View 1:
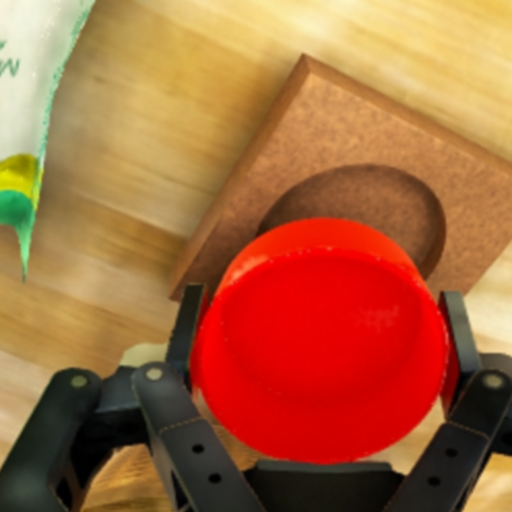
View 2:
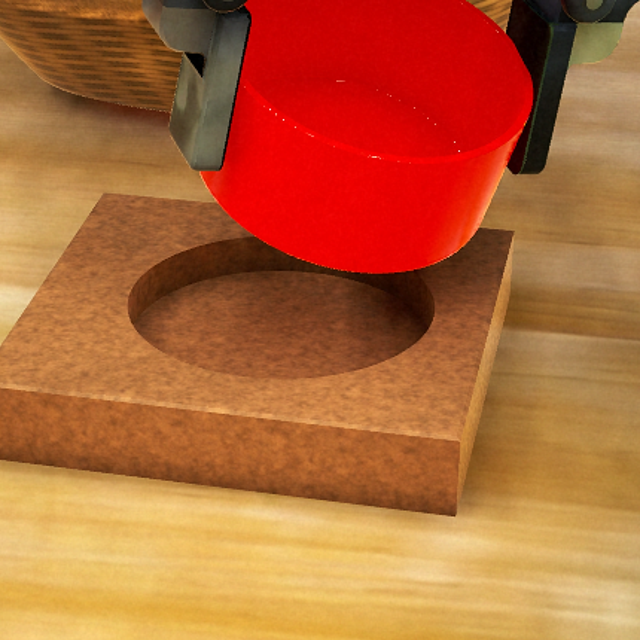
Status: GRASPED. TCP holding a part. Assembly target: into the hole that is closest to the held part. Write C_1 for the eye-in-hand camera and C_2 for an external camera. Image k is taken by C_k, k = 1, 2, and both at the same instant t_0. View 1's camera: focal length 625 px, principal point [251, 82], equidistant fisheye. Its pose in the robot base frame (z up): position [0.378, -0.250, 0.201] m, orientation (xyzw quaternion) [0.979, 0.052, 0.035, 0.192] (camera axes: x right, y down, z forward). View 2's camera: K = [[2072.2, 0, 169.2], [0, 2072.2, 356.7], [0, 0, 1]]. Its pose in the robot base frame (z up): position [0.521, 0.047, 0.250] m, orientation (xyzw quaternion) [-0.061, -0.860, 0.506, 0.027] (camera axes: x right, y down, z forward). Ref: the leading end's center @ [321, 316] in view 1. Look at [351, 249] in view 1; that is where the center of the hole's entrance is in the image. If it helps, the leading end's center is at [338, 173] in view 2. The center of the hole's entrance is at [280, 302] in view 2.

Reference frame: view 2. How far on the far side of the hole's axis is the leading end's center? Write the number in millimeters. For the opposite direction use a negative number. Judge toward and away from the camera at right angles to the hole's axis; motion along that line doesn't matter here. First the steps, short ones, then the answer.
View 2: leading end at [338, 173], hole at [280, 302]
View 1: leading end at [321, 316], hole at [351, 249]
Let g be the gap along the axis, d the offset away from view 2's camera, and s the offset to the right in view 2
s ≈ 13.2 mm
In view 2 it looks 30.5 mm out along the axis: 0.89 g + 0.46 d - 0.01 s = 30.5
In view 1 it looks -16.1 mm across the axis (right is positive): -0.59 d - 0.81 s = -16.1
Solving: g = 29.7 mm, d = 9.2 mm
=> 9.2
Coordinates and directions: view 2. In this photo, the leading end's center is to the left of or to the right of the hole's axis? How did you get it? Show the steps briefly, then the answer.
Leading end at [338, 173], hole at [280, 302]
Gap along the axis ≈ 29.7 mm
Pushed straight in, it lands at [335, 286]
Its miss has a component of 55.0 px to the right
Scale that way ≈ 4.16 px/mm
Offset = 55.0 / 4.16 = 13.2 mm
=> Right
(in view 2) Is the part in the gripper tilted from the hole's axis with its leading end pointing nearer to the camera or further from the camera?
Further
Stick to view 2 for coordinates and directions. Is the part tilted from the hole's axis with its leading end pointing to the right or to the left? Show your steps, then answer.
Leading end at [338, 173]
30 mm back along its center line: [371, 73]
If it were straight, that would be at [341, 53]
The difference has a component of 29.4 px to the right
At about 4.42 px/mm, that's 29.4 / 4.42 = 6.7 mm
Its rear end leans asin(6.7 / 30) = 13° that way, so its leading end points to the left
=> Left
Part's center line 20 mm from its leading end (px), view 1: [322, 343]
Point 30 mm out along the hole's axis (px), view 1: [367, 303]
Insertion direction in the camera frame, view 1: [-0.05, -0.38, 0.92]
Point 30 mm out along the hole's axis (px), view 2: [281, 188]
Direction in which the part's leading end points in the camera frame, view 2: [-0.19, 0.69, 0.70]
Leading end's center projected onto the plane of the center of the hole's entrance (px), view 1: [310, 261]
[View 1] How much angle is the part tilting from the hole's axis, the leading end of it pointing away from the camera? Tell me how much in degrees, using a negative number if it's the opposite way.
20
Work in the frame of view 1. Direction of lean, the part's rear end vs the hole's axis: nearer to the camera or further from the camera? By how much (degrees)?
20° nearer
